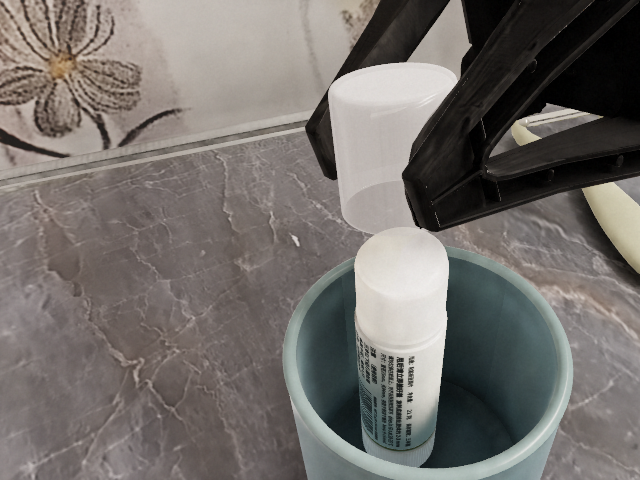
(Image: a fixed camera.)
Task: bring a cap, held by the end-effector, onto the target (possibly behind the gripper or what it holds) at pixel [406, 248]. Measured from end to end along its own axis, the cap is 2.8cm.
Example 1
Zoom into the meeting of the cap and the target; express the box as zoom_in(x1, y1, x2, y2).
zoom_in(250, 10, 570, 330)
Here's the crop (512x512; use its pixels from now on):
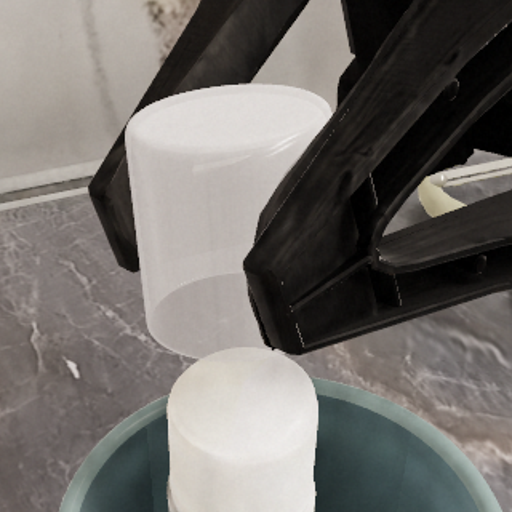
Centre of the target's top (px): (250, 380)
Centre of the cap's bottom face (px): (239, 313)
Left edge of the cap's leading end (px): (147, 317)
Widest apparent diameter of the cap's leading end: 189 px
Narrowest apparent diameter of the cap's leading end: 91 px
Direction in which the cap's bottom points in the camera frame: [0.13, 0.84, 0.52]
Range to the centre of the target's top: 14.8 cm

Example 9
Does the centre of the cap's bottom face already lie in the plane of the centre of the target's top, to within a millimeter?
No
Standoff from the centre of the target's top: 17.7 mm
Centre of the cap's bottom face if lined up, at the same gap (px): (251, 291)
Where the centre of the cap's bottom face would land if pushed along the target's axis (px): (239, 402)

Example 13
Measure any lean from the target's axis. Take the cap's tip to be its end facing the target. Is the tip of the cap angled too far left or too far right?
Too far right

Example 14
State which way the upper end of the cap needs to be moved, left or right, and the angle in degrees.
Right, 3 degrees

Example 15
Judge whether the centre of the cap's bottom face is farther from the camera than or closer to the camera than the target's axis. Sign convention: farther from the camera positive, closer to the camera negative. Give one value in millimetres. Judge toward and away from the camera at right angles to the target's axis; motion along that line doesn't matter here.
-4.5

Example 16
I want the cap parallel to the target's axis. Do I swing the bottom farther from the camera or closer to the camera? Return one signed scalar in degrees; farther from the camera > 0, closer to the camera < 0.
12

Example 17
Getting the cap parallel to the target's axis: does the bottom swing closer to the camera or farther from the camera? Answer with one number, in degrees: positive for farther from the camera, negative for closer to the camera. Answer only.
12
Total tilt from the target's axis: 12 degrees
